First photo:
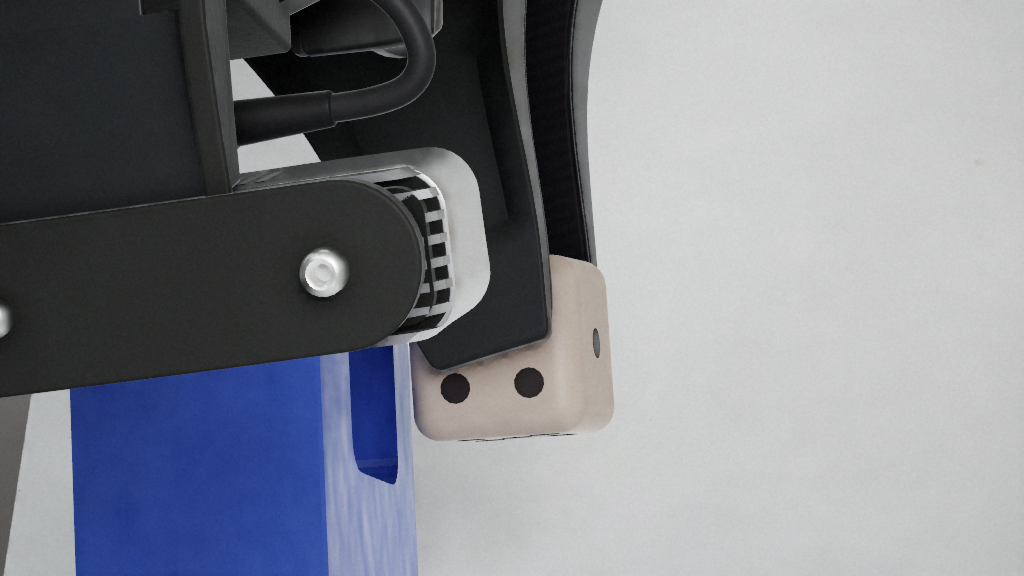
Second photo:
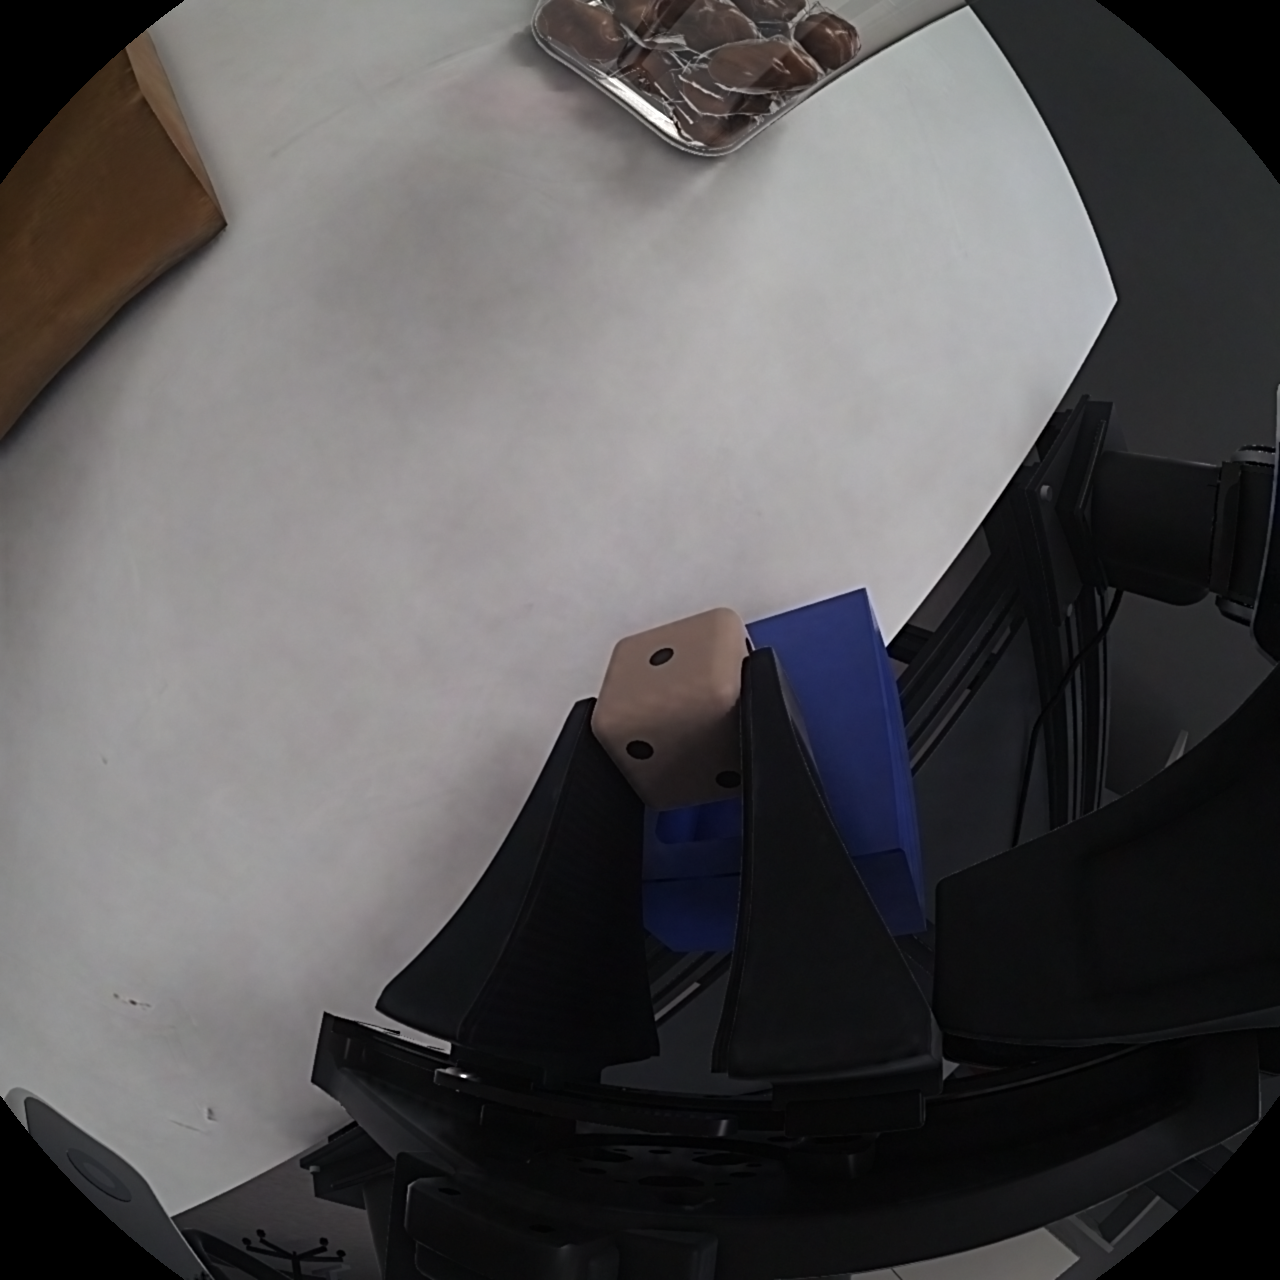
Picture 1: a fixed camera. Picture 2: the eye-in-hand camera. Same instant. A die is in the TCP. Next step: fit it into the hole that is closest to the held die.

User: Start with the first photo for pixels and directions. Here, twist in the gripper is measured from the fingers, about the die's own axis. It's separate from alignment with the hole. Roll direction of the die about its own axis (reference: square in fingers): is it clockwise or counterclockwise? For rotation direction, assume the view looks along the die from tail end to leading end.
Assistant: counterclockwise

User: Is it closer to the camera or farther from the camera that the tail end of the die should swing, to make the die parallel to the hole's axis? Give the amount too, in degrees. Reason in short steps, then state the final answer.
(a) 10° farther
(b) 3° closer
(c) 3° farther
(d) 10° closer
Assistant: Leading end at [426, 356]
30 mm back along its center line: [595, 343]
If it were straight, that would be at [597, 344]
The difference has a component of 1.6 px closer to the camera
At about 0.94 px/mm, that's 1.6 / 0.94 = 1.7 mm
Its tail end leans asin(1.7 / 30) = 3° that way, so its leading end points farther from the camera
Final answer: c

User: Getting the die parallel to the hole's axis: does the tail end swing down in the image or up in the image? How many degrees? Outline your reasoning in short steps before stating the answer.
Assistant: Leading end at [426, 356]
30 mm back along its center line: [595, 343]
If it were straight, that would be at [597, 344]
The difference has a component of 1.0 px up in the image
At about 5.85 px/mm, that's 1.0 / 5.85 = 0.2 mm
Its tail end leans asin(0.2 / 30) = 0° that way
Final answer: 0°

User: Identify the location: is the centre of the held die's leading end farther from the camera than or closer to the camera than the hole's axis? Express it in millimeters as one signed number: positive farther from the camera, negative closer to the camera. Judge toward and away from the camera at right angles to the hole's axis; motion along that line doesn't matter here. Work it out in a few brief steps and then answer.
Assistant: The first photo: leading end at [426, 356], hole at [372, 377]
The second photo: leading end at [717, 757], hole at [729, 776]
Let g be the gap along the axis, d the offset away from the first photo's camera, and s the offset downward in the first photo
s ≈ -2.8 mm
In the first photo it looks 9.5 mm out along the axis: 0.98 g + 0.22 d = 9.5
In the second photo it looks 0.1 mm across the axis (right is positive): -0.92 d + 0.4 s = 0.1
Solving: g = 10.0 mm, d = -1.3 mm
Final answer: -1.3

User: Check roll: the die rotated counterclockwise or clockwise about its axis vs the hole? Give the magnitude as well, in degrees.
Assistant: 5° counterclockwise

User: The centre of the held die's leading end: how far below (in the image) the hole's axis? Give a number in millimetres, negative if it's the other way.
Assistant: -2.8

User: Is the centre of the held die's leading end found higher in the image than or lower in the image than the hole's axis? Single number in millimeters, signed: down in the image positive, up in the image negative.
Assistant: -2.8
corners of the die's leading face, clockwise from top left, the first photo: [399, 273], [441, 280], [452, 436], [410, 435]
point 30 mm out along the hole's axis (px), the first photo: [542, 364]
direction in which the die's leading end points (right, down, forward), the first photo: [-0.97, 0.08, 0.24]
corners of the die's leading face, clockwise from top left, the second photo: [668, 728], [774, 701], [778, 793], [654, 817]
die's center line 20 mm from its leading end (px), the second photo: [682, 694]
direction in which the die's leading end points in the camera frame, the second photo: [0.44, 0.77, 0.47]
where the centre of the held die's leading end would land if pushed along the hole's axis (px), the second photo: [734, 784]
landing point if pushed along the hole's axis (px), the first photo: [369, 361]

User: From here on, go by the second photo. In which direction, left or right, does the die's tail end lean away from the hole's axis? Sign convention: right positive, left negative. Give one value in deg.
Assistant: 3

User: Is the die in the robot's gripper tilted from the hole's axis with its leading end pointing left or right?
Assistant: left

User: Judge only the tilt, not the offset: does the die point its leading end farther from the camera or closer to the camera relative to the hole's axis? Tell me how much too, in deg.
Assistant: 2° farther
